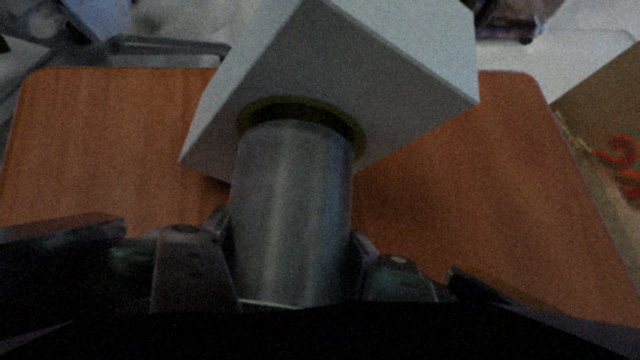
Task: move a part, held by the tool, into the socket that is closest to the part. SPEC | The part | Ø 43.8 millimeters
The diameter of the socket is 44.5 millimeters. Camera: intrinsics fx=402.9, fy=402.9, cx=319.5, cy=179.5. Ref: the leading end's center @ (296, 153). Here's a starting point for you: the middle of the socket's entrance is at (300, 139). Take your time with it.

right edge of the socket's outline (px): (355, 149)
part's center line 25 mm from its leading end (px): (289, 213)
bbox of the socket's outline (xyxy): [245, 102, 356, 168]
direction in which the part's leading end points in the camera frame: [0.08, -0.88, 0.47]
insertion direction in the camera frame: [0.14, -0.87, 0.48]
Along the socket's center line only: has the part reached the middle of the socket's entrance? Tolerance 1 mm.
no
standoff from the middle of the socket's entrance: 8.6 mm
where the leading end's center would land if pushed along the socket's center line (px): (300, 135)
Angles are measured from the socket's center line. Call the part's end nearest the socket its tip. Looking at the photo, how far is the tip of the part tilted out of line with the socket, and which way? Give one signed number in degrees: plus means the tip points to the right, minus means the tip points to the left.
-3°
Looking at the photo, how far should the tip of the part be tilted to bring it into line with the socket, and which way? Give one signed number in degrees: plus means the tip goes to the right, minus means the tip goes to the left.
3°
